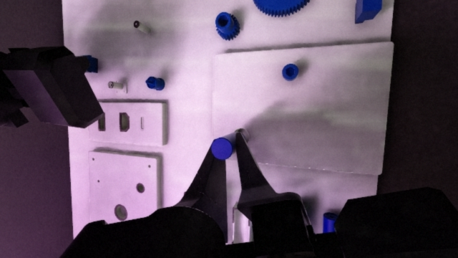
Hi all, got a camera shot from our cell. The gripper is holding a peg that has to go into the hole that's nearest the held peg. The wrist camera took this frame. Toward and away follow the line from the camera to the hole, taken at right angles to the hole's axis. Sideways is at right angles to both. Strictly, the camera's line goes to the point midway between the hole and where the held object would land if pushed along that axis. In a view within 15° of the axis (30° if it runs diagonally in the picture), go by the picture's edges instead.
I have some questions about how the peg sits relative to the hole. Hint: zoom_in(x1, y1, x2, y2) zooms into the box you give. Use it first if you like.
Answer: zoom_in(190, 90, 290, 190)
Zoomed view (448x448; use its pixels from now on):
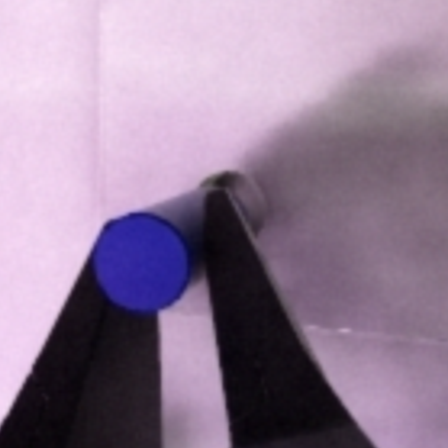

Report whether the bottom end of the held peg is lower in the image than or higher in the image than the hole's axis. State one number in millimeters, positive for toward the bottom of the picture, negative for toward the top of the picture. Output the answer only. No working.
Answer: +1.1

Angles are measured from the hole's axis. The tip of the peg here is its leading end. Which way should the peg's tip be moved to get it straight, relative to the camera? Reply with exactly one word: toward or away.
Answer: toward

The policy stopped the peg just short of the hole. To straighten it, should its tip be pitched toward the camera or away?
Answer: Its tip should be pitched toward the camera.

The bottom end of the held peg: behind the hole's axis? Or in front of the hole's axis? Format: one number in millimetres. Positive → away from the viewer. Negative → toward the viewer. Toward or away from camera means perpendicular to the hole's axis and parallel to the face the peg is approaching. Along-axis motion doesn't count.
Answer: +2.0

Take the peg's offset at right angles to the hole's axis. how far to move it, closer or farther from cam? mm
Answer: closer, 2.0 mm

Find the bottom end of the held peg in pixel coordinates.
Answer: (212, 223)

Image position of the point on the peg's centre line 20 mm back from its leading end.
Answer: (188, 237)

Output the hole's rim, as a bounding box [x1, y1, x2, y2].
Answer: [191, 171, 266, 247]

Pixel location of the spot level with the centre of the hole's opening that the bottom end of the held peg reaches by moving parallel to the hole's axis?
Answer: (222, 218)
